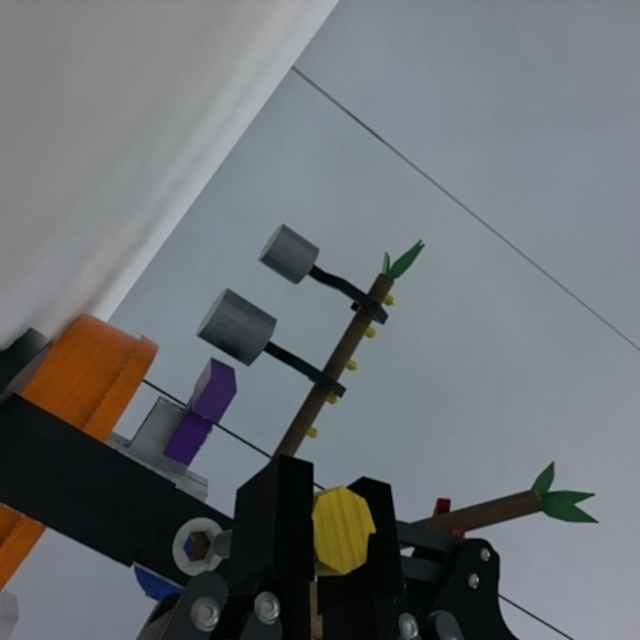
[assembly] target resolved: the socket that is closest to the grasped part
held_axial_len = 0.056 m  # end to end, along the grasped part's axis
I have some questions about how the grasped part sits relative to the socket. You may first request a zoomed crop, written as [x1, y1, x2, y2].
[160, 500, 270, 610]
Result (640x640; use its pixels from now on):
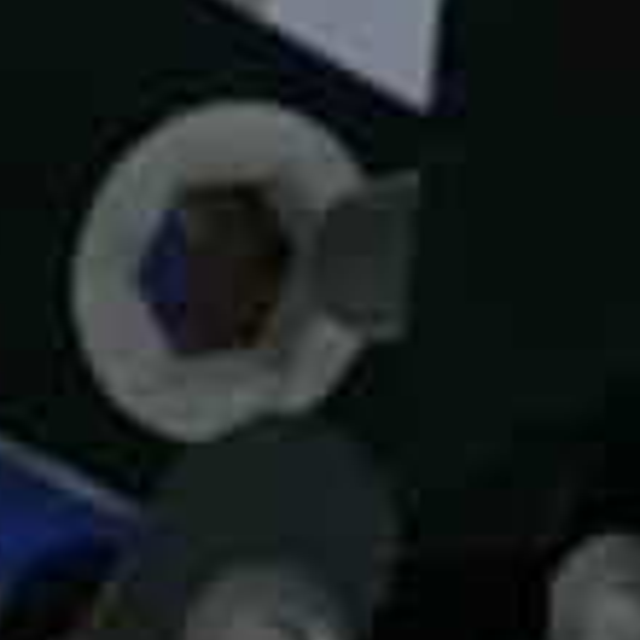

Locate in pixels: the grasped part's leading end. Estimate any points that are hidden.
[337, 264]

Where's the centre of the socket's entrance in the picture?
[231, 270]

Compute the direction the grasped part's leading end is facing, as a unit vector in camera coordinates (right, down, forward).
[-0.54, 0.36, 0.76]

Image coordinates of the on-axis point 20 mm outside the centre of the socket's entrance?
[386, 292]

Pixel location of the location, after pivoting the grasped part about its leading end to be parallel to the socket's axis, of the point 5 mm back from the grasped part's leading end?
[376, 269]

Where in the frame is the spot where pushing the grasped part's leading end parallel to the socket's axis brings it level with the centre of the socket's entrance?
[300, 259]

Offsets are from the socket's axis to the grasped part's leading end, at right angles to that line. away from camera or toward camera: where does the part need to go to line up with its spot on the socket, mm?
toward camera, 3.1 mm

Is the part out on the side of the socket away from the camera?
Yes

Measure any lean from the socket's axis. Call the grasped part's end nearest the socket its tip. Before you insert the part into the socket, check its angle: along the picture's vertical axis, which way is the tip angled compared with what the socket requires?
Down

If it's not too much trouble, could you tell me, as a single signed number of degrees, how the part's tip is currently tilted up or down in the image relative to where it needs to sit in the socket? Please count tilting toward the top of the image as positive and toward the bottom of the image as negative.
-6°

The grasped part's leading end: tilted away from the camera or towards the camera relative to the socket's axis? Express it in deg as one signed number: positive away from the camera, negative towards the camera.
-3
